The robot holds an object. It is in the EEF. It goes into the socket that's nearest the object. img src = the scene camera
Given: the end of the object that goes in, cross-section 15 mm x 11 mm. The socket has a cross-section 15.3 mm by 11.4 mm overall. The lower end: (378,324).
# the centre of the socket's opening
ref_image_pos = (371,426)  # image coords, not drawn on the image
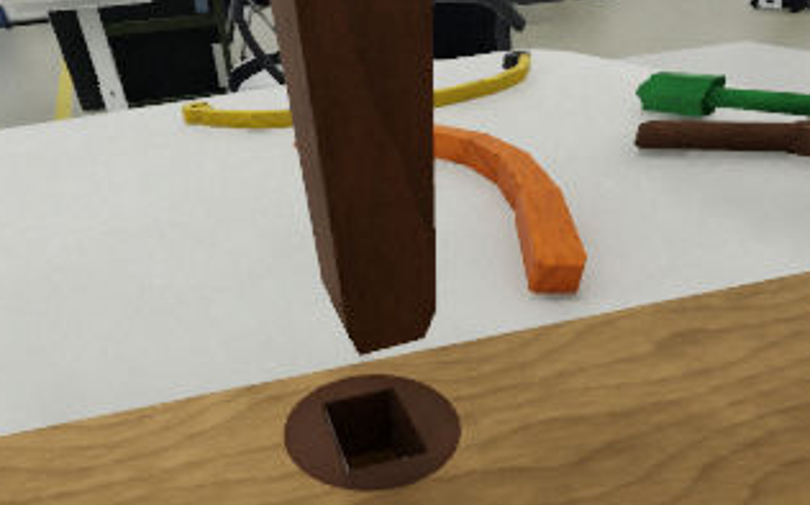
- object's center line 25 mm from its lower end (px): (353,87)
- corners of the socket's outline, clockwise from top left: (323,404), (392,390), (424,450), (346,468)
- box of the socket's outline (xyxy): [323, 390, 424, 468]
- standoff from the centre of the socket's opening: 17 mm
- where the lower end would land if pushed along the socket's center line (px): (380,425)
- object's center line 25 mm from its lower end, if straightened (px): (373,85)
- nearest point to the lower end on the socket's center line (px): (367,325)
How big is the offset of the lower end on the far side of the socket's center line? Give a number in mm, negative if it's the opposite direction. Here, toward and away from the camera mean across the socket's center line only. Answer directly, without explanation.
0
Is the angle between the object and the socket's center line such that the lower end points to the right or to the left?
right
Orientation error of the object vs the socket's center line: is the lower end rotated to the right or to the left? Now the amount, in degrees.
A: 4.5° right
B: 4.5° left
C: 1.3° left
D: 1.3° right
A
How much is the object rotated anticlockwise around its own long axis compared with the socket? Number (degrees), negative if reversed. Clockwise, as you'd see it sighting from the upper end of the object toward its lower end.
-0.1
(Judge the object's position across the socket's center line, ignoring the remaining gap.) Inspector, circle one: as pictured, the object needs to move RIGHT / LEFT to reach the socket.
Left
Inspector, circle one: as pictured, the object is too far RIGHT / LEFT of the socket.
Right
